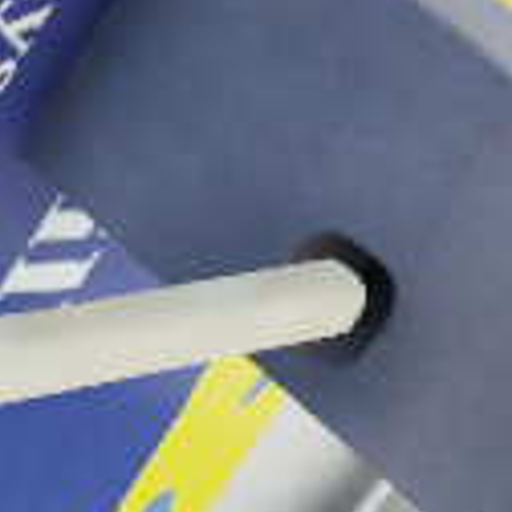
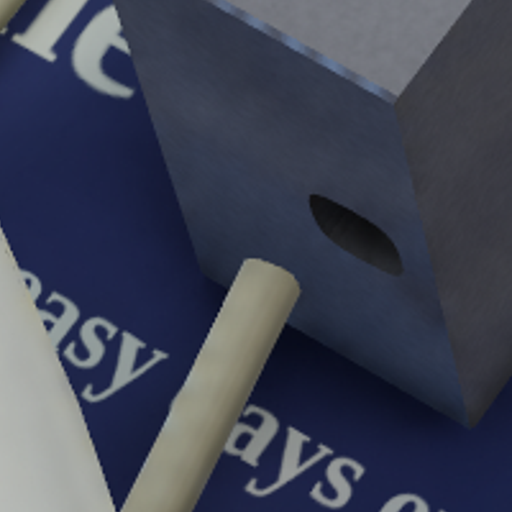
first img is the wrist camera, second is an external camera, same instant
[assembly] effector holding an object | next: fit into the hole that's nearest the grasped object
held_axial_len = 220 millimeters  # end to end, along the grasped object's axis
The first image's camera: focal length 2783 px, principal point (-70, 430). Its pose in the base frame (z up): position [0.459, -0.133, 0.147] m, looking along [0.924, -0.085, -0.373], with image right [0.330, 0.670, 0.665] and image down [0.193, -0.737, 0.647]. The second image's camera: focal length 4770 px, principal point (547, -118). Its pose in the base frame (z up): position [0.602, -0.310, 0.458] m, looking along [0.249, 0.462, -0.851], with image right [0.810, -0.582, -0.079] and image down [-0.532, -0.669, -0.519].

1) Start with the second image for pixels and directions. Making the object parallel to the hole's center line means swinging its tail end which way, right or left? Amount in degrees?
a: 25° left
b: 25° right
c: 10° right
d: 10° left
d

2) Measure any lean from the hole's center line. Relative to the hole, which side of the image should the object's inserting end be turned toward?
Right

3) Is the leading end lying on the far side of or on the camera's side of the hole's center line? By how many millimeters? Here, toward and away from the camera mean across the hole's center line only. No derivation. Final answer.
camera's side, 1.5 mm

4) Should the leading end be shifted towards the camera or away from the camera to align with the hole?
away
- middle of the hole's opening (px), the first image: (331, 299)
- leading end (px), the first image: (336, 295)
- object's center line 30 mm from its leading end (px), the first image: (97, 341)
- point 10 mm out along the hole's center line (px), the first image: (278, 303)
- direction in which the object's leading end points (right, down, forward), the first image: [0.67, -0.14, 0.73]
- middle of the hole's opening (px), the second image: (356, 235)
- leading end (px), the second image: (274, 273)
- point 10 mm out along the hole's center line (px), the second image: (292, 320)
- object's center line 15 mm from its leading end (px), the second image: (201, 420)
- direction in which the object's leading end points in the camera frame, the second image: [0.41, -0.83, 0.37]
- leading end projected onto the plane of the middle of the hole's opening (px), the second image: (325, 205)
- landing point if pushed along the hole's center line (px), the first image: (377, 292)
